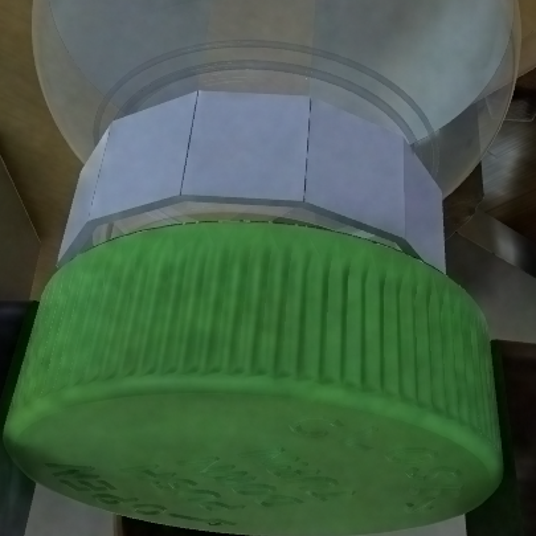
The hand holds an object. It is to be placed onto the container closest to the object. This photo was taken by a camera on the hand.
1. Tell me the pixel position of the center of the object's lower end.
x=264, y=342
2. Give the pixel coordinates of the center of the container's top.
x=252, y=300
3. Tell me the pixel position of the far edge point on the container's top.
x=246, y=369
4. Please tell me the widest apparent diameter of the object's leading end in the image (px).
448
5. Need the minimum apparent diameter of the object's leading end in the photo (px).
198
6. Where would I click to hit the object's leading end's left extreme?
x=44, y=323
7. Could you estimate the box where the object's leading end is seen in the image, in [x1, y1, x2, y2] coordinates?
[42, 219, 488, 419]
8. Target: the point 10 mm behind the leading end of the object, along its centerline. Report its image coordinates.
x=258, y=414
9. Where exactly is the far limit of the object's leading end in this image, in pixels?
x=255, y=418
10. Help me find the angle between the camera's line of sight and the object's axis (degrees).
65
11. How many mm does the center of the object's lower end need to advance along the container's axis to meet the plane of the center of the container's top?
5.7 mm
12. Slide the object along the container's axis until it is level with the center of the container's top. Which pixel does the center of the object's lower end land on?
x=268, y=303
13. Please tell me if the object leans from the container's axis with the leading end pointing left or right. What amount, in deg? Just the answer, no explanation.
0°
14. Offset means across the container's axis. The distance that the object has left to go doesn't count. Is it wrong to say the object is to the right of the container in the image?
No
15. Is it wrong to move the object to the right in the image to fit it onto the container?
Yes
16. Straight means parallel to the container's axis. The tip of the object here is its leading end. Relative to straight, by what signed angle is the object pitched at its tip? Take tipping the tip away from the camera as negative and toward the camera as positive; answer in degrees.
-2°
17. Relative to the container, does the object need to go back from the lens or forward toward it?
Forward toward the lens, 0.6 mm.
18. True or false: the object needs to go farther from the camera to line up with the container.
False
